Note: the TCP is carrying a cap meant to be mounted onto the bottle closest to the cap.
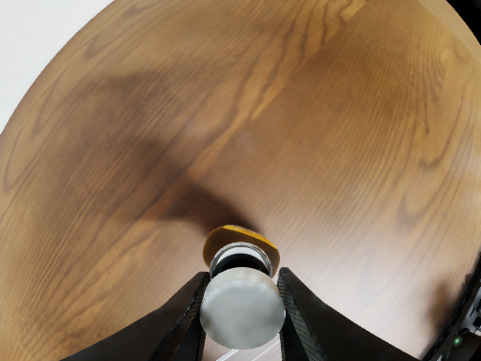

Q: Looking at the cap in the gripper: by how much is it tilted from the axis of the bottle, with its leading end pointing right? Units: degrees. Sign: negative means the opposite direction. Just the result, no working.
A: -1

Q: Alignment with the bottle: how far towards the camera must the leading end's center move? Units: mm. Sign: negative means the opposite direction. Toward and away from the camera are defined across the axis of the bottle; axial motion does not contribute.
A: 7

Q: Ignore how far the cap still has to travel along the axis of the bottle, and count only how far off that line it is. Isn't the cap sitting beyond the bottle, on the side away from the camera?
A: Yes

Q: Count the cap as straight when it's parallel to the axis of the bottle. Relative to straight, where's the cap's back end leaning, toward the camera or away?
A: It's leaning away from the camera.

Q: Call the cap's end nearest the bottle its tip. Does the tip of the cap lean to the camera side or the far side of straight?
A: It leans to the camera side, by 4°.

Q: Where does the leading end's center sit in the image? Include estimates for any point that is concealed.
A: (241, 302)

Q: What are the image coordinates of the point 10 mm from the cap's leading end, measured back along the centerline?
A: (242, 313)

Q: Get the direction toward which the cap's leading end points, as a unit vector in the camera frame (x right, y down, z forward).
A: [-0.01, 0.09, 1.00]

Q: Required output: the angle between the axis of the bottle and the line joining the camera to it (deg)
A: 17

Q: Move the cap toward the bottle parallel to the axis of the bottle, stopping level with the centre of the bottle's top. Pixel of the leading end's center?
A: (241, 296)
